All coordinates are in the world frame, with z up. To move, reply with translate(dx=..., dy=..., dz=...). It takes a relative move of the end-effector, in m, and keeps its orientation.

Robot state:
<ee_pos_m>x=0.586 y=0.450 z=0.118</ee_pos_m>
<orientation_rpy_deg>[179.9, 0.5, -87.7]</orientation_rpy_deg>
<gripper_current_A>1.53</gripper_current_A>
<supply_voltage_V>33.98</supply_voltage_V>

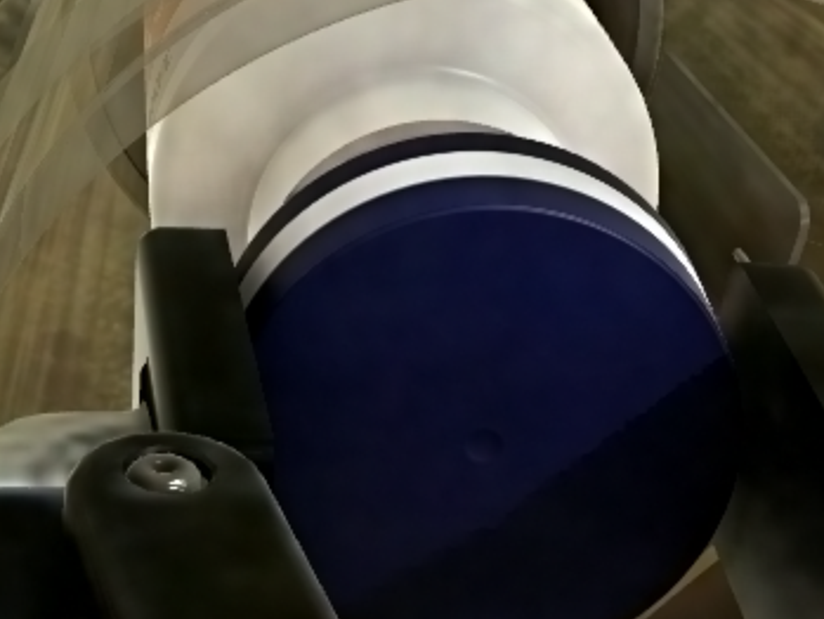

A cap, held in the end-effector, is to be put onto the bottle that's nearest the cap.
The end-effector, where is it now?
x=0.586 y=0.450 z=0.118

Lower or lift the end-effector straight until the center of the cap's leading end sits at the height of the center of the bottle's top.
translate(dx=0.000, dy=0.000, dz=-0.018)
